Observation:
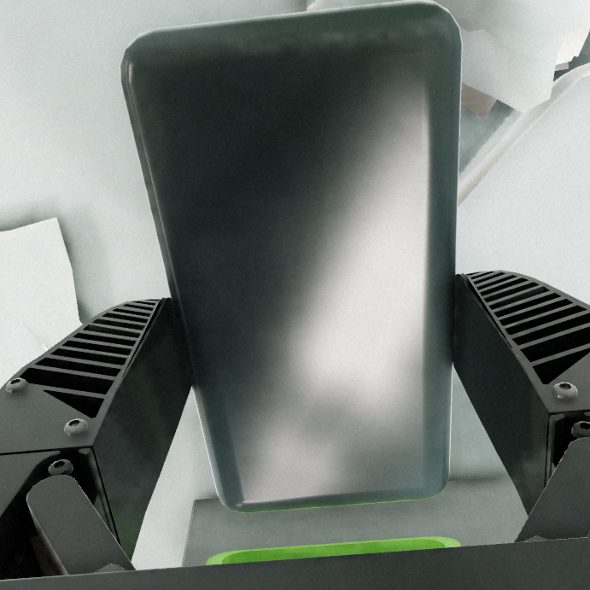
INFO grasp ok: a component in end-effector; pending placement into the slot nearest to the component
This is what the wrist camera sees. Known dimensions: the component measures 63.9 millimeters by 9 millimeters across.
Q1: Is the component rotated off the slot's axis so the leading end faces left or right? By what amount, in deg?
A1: 1.0° right
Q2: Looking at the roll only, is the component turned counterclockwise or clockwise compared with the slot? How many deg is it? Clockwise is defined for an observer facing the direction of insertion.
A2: 0.7° clockwise
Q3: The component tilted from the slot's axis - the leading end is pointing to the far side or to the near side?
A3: Far side
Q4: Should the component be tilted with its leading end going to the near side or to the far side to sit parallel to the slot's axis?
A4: Near side
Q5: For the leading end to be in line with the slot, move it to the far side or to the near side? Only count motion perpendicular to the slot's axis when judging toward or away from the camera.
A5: Near side
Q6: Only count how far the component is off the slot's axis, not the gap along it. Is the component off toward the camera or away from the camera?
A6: away from the camera
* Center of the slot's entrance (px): [333, 557]
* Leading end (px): [334, 500]
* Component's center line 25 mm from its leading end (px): [327, 436]
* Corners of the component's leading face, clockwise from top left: [235, 499], [432, 484], [437, 501], [233, 517]
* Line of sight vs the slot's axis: 47.9°
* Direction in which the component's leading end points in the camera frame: [0.10, 0.82, 0.56]
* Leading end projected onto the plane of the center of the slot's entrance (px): [337, 550]
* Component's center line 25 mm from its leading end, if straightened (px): [328, 424]
